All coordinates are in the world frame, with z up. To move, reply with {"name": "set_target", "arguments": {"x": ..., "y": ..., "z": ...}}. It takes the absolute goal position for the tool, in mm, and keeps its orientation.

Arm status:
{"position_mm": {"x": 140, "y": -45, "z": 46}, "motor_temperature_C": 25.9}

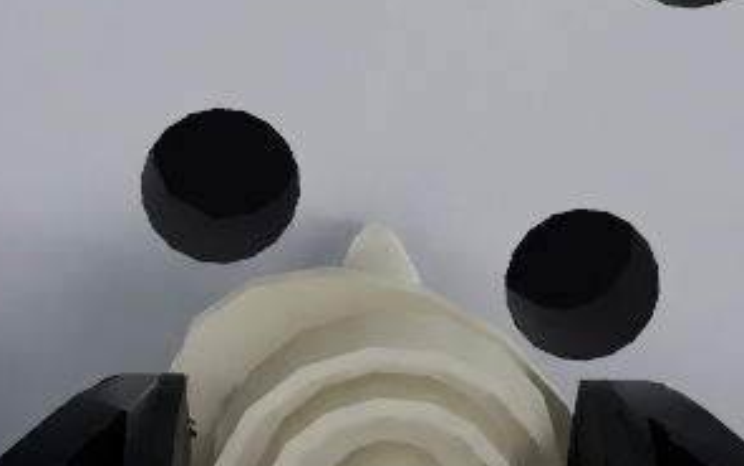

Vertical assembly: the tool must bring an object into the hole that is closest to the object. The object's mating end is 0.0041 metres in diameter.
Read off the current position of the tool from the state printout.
{"x": 140, "y": -45, "z": 46}
